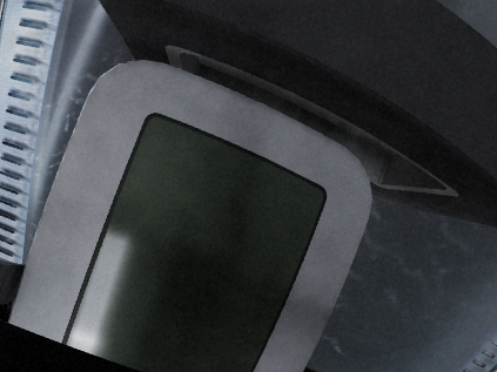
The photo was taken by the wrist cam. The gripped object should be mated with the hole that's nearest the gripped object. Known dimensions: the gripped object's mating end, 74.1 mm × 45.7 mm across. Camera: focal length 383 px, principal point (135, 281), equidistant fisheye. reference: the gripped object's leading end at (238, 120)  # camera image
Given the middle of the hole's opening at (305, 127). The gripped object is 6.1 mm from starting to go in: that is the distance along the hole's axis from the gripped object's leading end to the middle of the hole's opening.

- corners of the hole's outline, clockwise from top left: (178, 49), (451, 190), (377, 184), (186, 93)
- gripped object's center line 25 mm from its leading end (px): (208, 200)
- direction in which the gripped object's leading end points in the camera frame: [0.36, -0.92, -0.18]
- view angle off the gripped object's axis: 72 degrees
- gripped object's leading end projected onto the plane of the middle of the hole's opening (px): (245, 101)
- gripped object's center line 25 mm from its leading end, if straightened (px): (205, 199)
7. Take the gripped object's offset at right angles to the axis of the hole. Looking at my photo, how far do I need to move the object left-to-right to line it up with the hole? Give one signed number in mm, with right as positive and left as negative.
+18.5 mm
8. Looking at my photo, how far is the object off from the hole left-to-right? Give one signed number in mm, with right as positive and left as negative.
-18.5 mm
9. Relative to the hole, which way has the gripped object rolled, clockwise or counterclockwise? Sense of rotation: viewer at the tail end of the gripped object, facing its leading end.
clockwise
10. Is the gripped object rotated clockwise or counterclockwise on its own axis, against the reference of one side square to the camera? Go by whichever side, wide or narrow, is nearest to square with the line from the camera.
clockwise
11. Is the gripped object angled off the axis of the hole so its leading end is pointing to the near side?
no
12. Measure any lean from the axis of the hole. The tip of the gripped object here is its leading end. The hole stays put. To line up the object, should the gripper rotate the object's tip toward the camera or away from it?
Rotate the tip 7° toward the camera.
